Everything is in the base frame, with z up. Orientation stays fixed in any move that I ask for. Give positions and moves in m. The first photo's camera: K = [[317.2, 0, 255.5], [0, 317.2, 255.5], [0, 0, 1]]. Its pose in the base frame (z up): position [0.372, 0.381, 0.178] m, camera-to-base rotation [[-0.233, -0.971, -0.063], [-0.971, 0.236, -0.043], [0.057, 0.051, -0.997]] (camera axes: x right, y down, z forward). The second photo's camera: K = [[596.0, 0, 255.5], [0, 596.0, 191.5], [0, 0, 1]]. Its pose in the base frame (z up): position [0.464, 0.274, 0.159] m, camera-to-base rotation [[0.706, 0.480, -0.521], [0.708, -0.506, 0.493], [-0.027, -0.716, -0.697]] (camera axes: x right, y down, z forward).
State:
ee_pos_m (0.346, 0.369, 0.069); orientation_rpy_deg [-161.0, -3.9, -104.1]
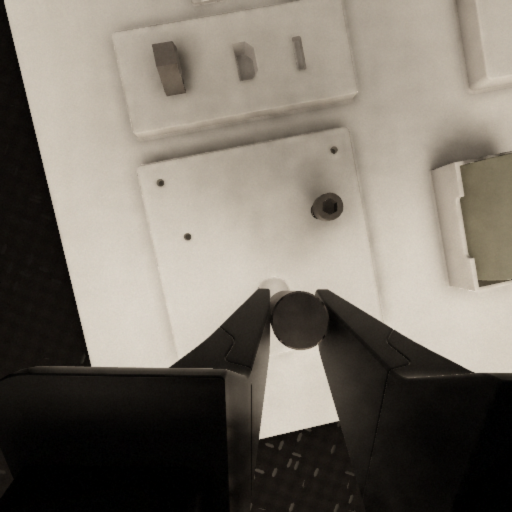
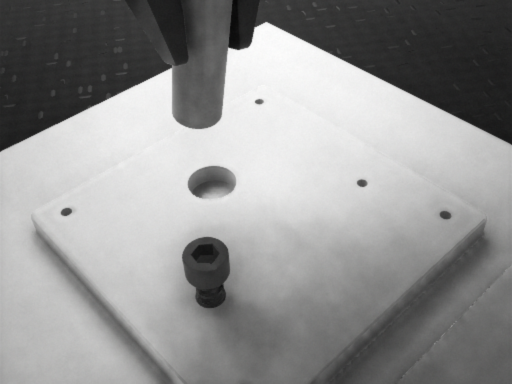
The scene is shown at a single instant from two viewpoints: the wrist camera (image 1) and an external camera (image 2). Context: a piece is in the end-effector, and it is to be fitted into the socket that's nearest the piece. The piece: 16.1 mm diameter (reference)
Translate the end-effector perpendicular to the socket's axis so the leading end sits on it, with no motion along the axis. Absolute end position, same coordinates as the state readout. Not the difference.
(0.348, 0.370, 0.069)
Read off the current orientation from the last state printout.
[-161.0, -3.9, -104.1]
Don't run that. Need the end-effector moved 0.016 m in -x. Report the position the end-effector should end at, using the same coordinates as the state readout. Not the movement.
(0.330, 0.369, 0.069)
